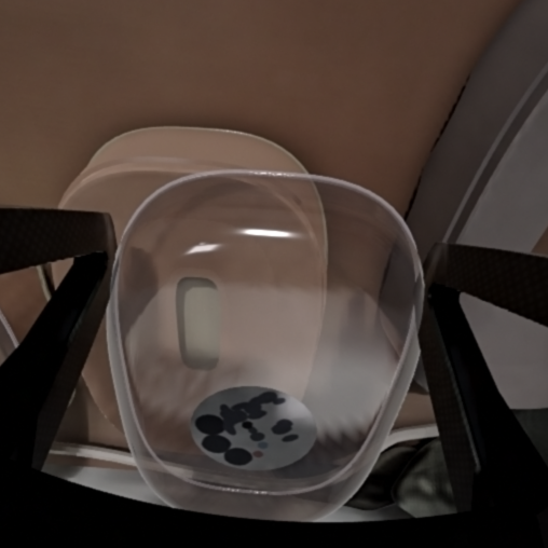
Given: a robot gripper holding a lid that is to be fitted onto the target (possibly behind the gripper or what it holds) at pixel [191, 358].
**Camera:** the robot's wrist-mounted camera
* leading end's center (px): (255, 381)
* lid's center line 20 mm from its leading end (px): (253, 426)
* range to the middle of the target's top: 13.3 cm
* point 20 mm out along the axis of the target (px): (181, 400)
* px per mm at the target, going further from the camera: 1.9
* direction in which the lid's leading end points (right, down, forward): [0.07, -0.57, 0.82]
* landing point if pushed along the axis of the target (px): (256, 362)
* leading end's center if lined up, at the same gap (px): (186, 377)
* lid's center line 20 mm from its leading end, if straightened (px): (253, 429)
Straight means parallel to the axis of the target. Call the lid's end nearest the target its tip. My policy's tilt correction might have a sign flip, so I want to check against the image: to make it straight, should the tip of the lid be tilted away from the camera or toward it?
The tip should be tilted toward the camera.
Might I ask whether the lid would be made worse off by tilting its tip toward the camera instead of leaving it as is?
No
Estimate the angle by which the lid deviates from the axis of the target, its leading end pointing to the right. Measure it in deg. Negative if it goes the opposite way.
+1
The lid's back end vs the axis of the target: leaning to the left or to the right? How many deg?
left, 1 degree
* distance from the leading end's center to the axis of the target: 24.5 mm
